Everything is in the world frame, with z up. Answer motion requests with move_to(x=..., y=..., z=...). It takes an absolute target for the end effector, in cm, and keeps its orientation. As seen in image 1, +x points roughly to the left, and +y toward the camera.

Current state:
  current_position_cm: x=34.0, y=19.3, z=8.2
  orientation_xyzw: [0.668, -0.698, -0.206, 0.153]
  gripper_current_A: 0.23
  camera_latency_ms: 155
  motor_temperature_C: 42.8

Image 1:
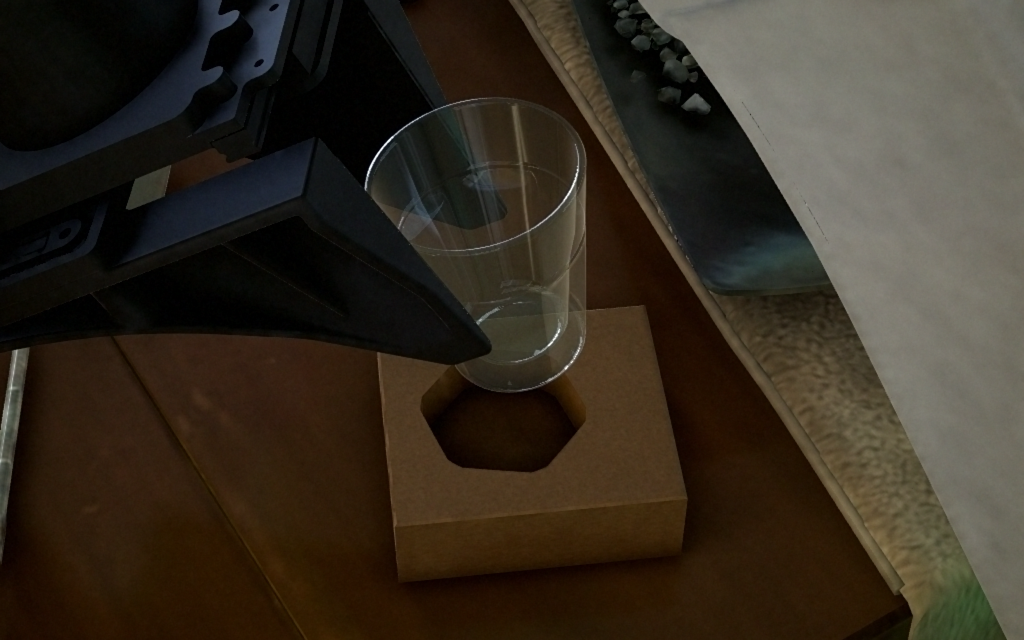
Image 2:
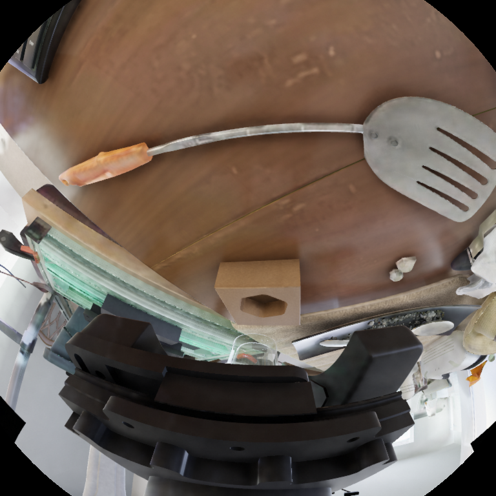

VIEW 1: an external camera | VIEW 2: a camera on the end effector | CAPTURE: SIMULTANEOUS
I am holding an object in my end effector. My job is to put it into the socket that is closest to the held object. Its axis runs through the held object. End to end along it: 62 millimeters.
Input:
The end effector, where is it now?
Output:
x=34.0, y=19.3, z=8.2
